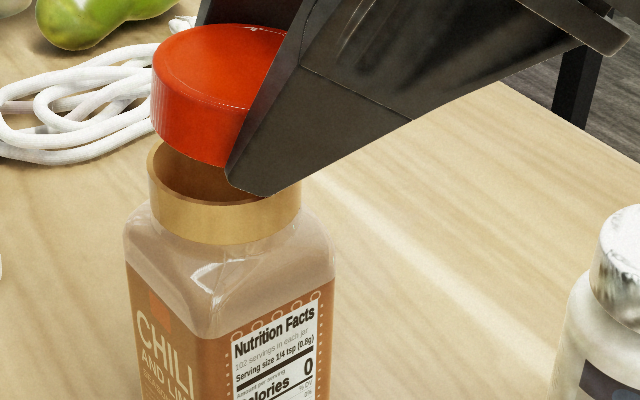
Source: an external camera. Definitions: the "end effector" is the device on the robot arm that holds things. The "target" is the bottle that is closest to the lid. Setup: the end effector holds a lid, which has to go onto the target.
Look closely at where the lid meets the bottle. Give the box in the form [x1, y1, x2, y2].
[20, 0, 390, 370]
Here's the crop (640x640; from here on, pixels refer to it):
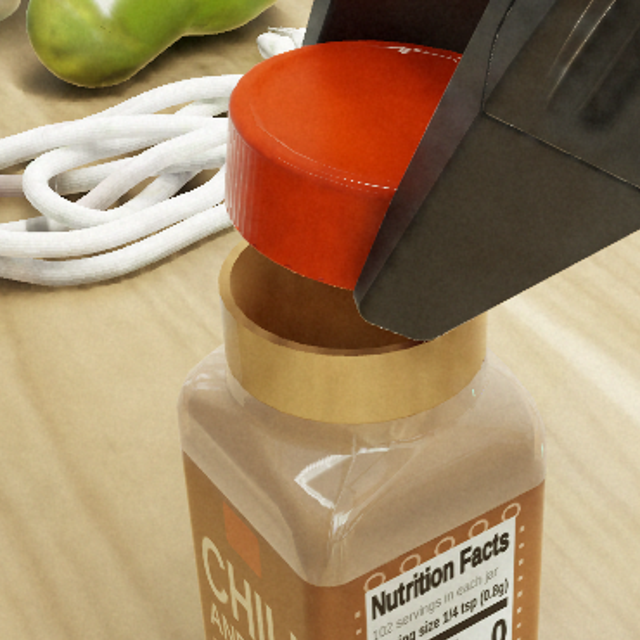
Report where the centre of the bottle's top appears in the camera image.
(351, 275)
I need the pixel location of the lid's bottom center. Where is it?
(392, 208)
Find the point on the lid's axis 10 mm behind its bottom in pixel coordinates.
(399, 140)
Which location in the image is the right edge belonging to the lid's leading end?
(555, 220)
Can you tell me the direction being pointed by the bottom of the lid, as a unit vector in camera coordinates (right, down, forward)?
[-0.14, 0.82, 0.55]
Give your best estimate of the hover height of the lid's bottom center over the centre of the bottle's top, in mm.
10.4 mm
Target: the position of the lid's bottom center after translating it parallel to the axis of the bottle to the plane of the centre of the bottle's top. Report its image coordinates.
(393, 274)
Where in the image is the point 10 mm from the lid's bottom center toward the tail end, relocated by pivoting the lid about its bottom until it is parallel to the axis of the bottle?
(390, 141)
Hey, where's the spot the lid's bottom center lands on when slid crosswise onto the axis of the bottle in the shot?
(349, 209)
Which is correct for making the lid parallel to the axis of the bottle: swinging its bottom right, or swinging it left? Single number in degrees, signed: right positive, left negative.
6.8
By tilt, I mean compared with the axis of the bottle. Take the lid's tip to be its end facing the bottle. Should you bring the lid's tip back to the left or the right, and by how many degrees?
The right, 6.8°
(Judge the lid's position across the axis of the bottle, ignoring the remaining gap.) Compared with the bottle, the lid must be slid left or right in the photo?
Left
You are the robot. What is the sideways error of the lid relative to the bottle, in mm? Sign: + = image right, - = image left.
+5.7 mm
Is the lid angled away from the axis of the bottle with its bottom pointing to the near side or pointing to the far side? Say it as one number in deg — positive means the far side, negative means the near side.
-0.8
